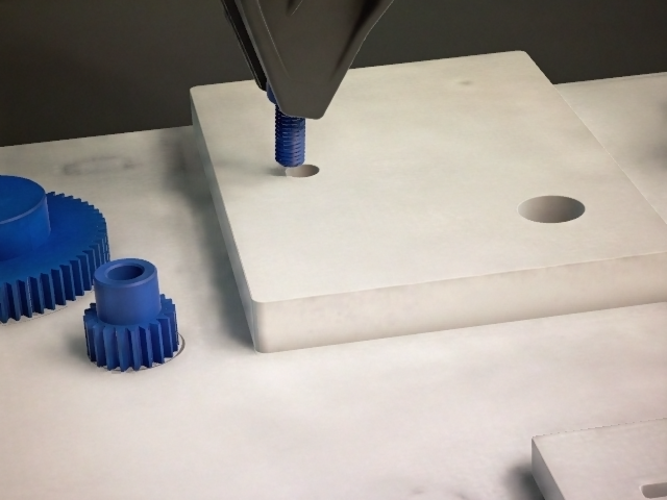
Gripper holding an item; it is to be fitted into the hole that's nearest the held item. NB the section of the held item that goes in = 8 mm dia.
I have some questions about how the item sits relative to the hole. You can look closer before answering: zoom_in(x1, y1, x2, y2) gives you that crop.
zoom_in(230, 110, 340, 220)
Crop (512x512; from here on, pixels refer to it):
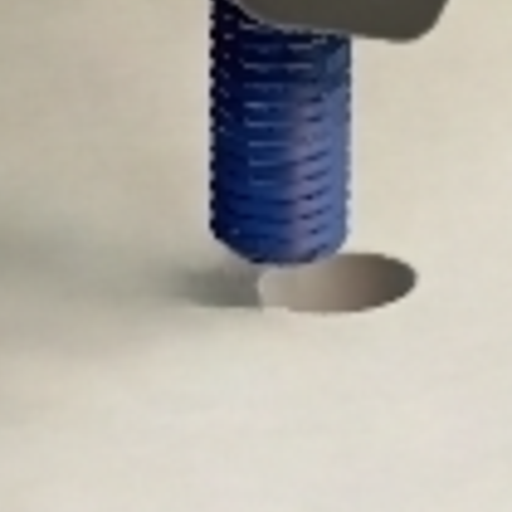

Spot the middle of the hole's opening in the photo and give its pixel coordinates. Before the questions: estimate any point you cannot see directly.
[336, 281]

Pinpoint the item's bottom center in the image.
[279, 231]

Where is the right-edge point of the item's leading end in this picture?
[349, 230]

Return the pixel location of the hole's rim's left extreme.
[258, 286]

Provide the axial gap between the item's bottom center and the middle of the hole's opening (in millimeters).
4 mm

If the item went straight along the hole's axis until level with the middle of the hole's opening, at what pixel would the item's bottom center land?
[283, 292]

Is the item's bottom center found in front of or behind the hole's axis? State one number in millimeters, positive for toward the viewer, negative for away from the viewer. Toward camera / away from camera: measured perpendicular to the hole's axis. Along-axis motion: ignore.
1

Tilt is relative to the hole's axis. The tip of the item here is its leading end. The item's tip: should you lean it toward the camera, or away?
toward
